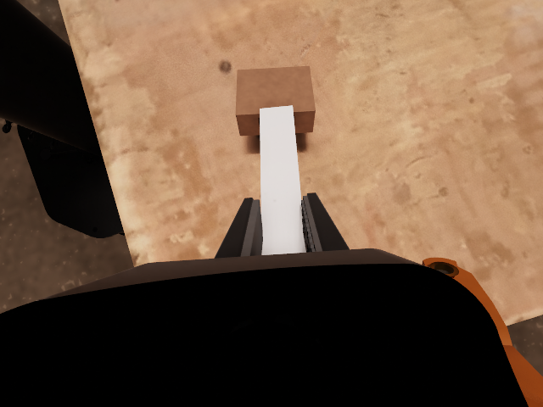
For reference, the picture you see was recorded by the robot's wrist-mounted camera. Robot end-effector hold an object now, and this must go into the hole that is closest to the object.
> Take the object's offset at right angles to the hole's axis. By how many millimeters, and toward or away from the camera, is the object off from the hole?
15.0 mm toward the camera.
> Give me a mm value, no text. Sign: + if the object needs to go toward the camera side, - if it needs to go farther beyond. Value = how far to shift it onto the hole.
-15.0
